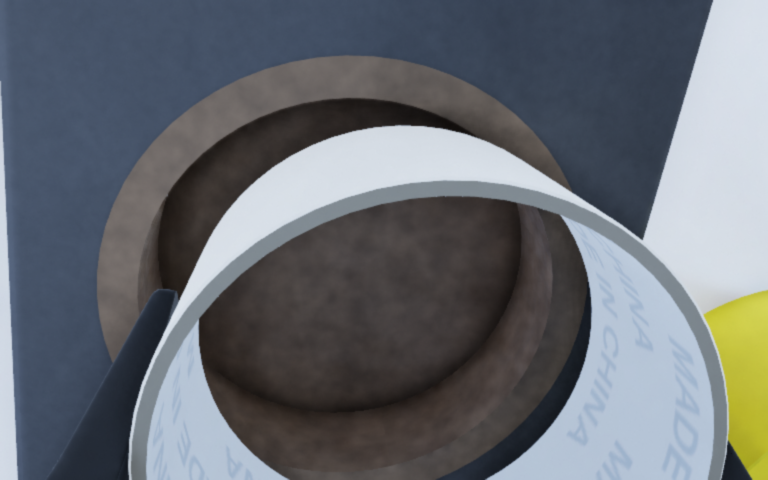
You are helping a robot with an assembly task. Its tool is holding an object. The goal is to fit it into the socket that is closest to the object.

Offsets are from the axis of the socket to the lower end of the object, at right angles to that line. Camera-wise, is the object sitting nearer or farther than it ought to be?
farther
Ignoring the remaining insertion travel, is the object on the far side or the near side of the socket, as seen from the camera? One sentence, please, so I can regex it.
It is on the far side.
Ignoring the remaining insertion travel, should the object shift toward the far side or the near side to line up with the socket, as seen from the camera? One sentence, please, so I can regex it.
It should shift toward the near side.
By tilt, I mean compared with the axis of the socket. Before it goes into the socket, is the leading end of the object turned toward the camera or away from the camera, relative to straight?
away
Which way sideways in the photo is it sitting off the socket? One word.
right
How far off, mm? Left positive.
-8.1 mm
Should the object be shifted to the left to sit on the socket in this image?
Yes
